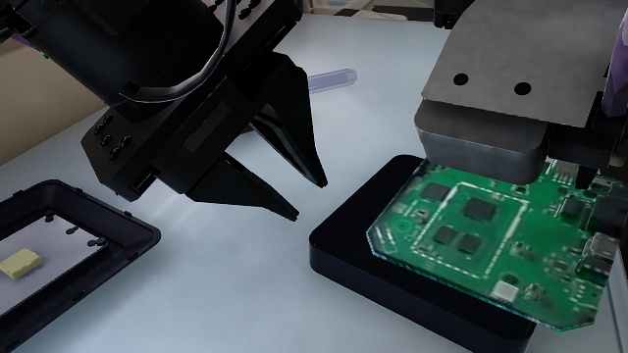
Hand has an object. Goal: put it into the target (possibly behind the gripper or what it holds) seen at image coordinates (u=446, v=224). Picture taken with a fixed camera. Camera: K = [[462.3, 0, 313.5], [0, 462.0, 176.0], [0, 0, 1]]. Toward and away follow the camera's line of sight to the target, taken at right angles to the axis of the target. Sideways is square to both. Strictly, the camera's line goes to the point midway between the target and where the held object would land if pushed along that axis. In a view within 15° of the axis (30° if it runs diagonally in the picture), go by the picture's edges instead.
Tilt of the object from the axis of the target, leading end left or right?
Right
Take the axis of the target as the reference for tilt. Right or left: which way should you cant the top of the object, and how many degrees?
Right, 5 degrees
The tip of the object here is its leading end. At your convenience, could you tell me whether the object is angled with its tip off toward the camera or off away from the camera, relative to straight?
Away
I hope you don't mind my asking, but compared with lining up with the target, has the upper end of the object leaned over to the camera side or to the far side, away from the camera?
Camera side
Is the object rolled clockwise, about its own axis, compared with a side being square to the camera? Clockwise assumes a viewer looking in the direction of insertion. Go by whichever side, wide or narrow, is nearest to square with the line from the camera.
Yes
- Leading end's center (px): (497, 215)
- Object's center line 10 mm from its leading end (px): (499, 201)
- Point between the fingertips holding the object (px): (542, 171)
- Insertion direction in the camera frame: [0.01, 0.83, 0.55]
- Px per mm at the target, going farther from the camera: 1.2
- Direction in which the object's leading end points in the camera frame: [0.14, 0.77, 0.62]
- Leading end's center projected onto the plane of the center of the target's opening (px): (492, 232)
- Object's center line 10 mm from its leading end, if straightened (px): (501, 199)
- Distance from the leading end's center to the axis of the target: 2.31 cm
